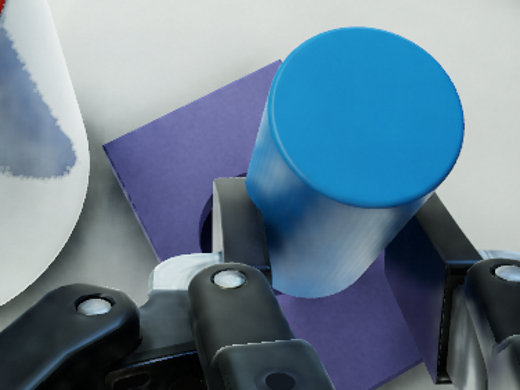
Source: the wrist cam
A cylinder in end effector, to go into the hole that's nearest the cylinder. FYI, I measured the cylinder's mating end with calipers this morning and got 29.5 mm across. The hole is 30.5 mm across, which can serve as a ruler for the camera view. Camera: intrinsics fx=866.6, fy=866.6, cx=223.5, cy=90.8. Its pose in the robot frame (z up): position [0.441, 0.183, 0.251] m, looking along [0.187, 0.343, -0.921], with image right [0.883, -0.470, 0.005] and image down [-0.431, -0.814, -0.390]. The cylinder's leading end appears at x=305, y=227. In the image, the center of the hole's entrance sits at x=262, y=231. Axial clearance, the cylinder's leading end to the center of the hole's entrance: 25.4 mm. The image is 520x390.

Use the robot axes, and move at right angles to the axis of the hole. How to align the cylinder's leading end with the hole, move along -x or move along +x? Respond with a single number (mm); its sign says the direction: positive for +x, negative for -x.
-4

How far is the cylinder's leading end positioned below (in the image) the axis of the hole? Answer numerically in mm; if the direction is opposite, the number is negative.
5

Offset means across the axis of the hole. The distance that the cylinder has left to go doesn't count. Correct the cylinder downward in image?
No

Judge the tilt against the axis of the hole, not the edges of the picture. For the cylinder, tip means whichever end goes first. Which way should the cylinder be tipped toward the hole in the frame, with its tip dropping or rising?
rising

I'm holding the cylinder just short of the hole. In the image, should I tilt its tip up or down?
Up

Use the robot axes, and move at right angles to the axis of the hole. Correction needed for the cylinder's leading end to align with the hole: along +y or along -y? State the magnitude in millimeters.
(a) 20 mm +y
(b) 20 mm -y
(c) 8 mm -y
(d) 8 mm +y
d

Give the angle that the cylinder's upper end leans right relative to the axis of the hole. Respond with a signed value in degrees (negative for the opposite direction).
3

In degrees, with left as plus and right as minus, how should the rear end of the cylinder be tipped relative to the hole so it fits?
+3°

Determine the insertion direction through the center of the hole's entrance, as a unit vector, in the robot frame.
[0.00, 0.00, -1.00]

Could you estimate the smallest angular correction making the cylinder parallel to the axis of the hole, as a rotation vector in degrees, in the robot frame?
[1, -4, 0]

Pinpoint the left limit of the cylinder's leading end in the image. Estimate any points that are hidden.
x=235, y=226

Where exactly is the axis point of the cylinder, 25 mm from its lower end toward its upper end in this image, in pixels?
x=326, y=188

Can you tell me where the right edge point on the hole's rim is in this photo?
x=326, y=232

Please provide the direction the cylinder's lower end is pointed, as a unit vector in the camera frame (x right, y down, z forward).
[-0.07, 0.43, 0.90]

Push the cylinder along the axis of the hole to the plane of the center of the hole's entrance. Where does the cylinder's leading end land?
x=295, y=254

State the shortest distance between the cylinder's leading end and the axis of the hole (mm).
9
